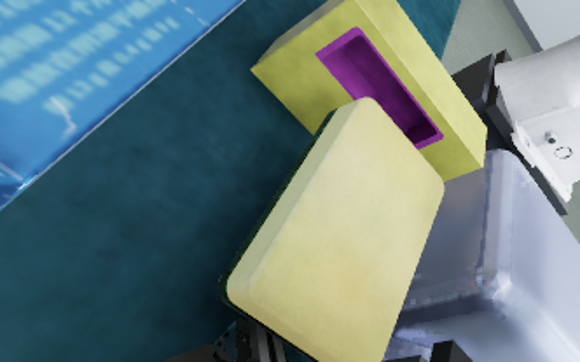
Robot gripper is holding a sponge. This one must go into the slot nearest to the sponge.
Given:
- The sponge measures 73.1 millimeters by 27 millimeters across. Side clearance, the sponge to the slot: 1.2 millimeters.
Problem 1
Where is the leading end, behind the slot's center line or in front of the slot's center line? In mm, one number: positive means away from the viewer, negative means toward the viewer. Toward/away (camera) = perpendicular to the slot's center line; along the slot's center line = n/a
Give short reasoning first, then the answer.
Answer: Leading end at (392, 145), slot at (382, 97)
Gap along the axis ≈ 29.4 mm
Pushed straight in, it lands at (403, 114)
Its miss has a component of 8.3 px away from the viewer
Scale that way ≈ 1.37 px/mm
Offset = 8.3 / 1.37 = 6.1 mm
Final answer: 6.1
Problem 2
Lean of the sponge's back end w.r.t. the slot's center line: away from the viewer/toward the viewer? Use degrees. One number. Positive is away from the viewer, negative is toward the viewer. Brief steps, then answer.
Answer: Leading end at (392, 145)
50 mm back along its center line: (356, 219)
If it were straight, that would be at (370, 213)
The difference has a component of 12.6 px away from the viewer
At about 1.34 px/mm, that's 12.6 / 1.34 = 9.4 mm
Its back end leans asin(9.4 / 50) = 11° that way, so its leading end points toward the viewer
Final answer: 11
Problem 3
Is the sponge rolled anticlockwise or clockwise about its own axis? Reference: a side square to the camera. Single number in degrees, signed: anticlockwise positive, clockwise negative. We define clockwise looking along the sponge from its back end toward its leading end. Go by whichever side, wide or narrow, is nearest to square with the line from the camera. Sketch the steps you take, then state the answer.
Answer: Across its leading end, its midline runs from (354, 101) to (427, 183)
Square to the camera, that would run from (338, 118) to (447, 172)
So it's rolled about 33° clockwise
Final answer: -33
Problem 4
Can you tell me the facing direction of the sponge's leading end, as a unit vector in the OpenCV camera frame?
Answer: [0.35, -0.73, 0.59]
